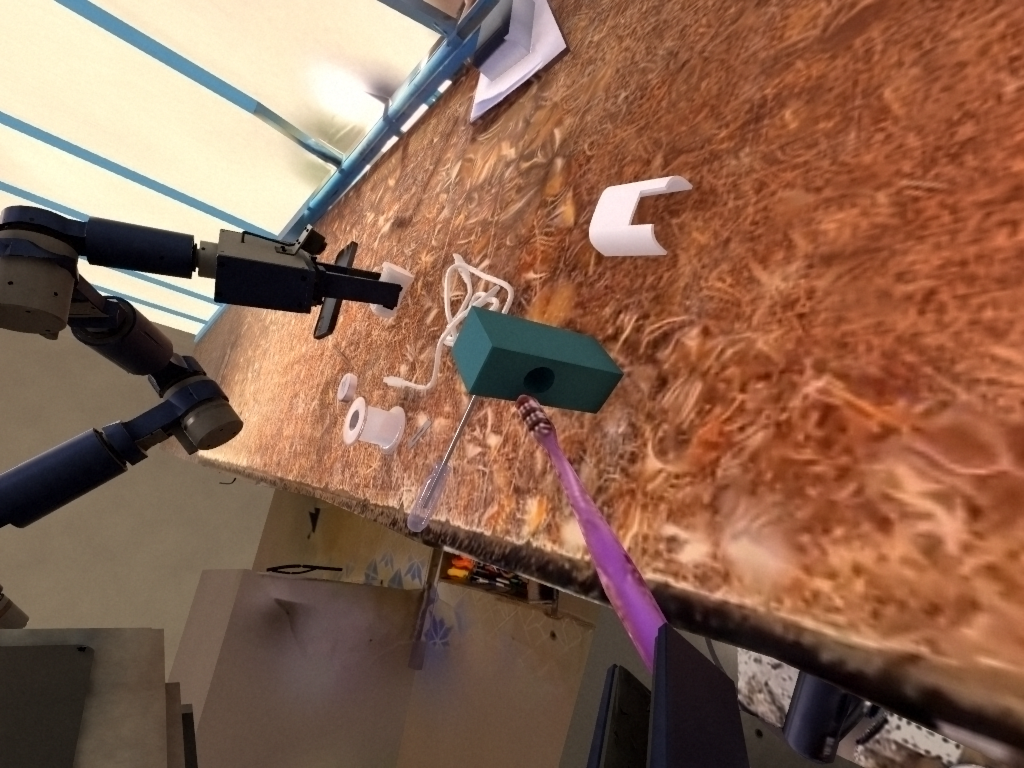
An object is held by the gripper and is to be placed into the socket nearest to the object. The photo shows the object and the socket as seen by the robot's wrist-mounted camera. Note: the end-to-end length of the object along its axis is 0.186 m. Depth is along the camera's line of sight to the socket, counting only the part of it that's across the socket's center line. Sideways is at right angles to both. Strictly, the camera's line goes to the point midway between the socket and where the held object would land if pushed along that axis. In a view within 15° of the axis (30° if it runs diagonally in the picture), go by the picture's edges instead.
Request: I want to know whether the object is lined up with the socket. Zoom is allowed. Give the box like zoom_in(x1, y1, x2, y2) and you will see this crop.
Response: zoom_in(460, 340, 590, 470)
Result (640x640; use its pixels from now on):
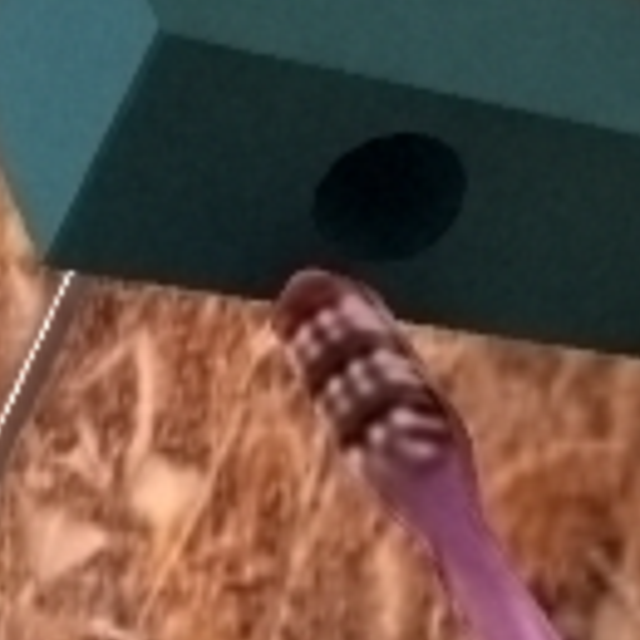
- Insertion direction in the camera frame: [-0.32, -0.62, 0.71]
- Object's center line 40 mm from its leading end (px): (458, 551)
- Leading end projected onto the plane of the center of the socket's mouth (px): (299, 262)
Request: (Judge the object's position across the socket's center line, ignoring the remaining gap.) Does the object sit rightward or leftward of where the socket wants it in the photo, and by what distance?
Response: Leftward, 12.0 mm
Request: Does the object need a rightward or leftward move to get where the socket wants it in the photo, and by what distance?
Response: Rightward, 12.0 mm
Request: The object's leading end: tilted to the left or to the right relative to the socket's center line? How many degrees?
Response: Left, 1 deg
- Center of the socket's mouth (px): (389, 200)
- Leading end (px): (314, 290)
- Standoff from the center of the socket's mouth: 4.8 mm
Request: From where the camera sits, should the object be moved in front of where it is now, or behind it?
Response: in front
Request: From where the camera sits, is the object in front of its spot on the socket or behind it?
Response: behind
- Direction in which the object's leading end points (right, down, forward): [-0.33, -0.61, 0.72]
